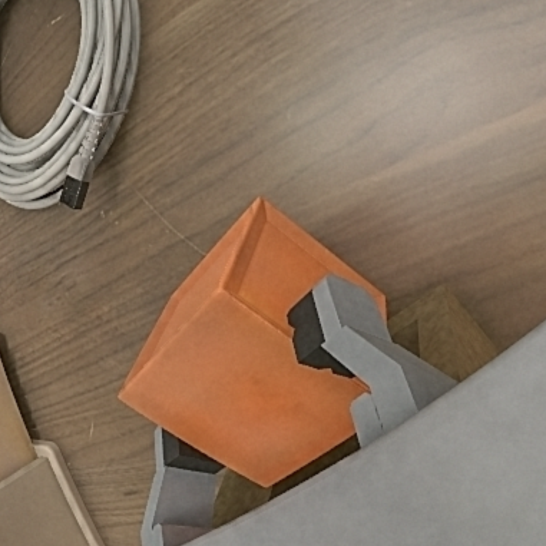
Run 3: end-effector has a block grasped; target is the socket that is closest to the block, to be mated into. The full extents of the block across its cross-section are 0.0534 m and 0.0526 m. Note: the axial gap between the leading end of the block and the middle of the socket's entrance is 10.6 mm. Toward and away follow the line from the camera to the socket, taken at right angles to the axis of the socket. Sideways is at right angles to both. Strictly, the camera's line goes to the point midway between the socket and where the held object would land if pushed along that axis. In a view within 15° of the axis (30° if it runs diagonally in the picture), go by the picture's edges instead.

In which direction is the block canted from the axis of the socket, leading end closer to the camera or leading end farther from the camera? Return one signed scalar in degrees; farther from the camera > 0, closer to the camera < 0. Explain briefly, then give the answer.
If it were straight, the block would be seen about 65° from end-on
It's seen about 64° from end-on
Its rear end leans 65 - 64 = 1° closer to the camera, so its leading end points farther from the camera
Final answer: 1

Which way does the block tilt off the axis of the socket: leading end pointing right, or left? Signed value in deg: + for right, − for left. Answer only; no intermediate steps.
9

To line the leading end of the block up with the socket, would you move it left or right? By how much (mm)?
Left, 0.1 mm

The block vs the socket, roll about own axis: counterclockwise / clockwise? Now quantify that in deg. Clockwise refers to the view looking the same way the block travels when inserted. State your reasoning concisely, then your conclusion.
Across its leading end, its midline runs from (277, 428) to (389, 345)
Matched to the socket, that would run from (277, 429) to (389, 344)
So it's rolled about 1° clockwise
Final answer: Clockwise, 1°
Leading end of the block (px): (329, 391)
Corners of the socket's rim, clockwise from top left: (297, 392), (417, 318), (423, 432), (267, 504)
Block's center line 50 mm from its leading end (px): (200, 300)
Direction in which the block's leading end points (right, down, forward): [0.75, 0.62, 0.24]
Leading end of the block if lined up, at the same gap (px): (326, 389)
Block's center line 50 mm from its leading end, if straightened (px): (217, 280)
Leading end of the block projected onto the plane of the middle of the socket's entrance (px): (350, 411)
